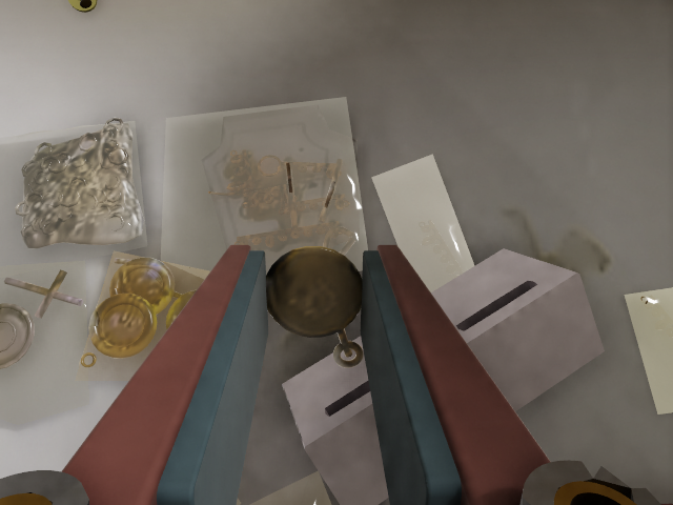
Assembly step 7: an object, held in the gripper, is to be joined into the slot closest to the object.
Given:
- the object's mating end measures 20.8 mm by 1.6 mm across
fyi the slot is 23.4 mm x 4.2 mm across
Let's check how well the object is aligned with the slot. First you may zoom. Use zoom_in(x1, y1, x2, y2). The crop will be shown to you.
zoom_in(180, 165, 520, 505)
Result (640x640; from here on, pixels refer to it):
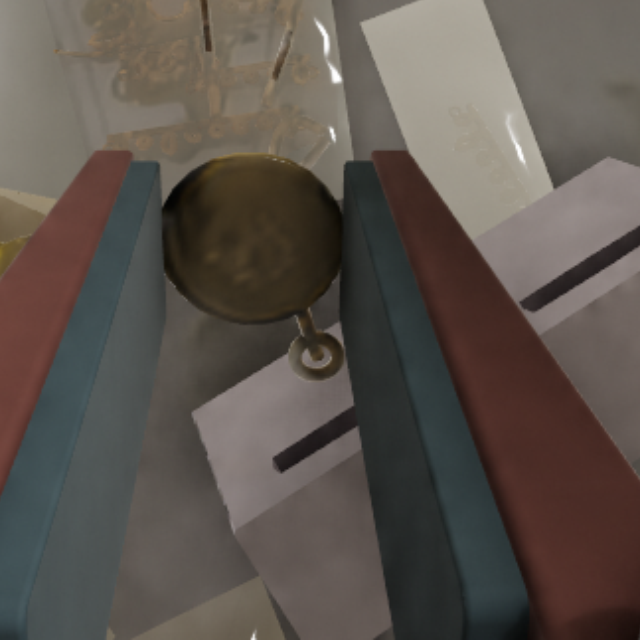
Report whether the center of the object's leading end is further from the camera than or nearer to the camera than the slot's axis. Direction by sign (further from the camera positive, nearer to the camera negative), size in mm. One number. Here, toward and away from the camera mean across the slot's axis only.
-2.9
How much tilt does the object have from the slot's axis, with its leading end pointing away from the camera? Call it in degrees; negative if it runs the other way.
4
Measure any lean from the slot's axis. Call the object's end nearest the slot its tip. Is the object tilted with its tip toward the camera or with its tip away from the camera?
It's tilted 4° with its tip away from the camera.
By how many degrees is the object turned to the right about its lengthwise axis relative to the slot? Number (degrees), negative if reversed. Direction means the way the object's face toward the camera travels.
-17
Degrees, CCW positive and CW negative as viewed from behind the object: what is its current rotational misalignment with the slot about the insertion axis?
-17°
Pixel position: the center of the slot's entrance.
(352, 417)
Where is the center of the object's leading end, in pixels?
(328, 378)
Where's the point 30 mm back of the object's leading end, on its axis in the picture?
(214, 173)
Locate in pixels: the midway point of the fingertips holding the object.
(252, 247)
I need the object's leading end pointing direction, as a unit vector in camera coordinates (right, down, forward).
[0.42, 0.82, 0.38]
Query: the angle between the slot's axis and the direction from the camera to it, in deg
56 degrees
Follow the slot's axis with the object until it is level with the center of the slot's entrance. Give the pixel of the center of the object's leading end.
(356, 430)
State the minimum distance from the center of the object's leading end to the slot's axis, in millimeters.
2.9 mm
